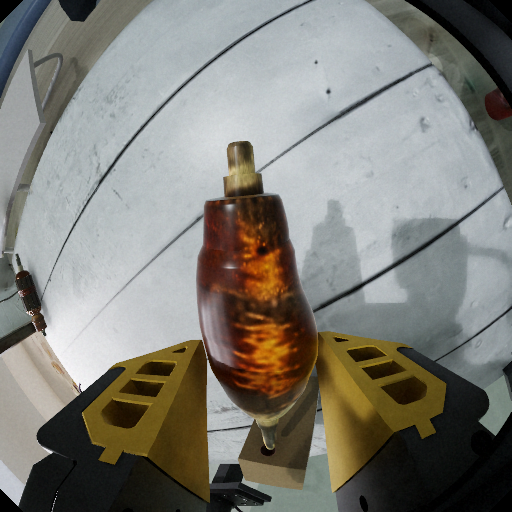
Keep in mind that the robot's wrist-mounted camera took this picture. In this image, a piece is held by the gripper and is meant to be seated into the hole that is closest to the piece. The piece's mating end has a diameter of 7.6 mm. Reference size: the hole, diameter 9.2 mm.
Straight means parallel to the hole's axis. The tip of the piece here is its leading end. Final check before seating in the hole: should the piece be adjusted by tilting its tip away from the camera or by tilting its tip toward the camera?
It should be adjusted by tilting its tip 3° toward the camera.
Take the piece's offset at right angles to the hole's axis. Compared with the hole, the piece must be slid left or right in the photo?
Left
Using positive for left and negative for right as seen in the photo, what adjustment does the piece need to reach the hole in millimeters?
+1.9 mm
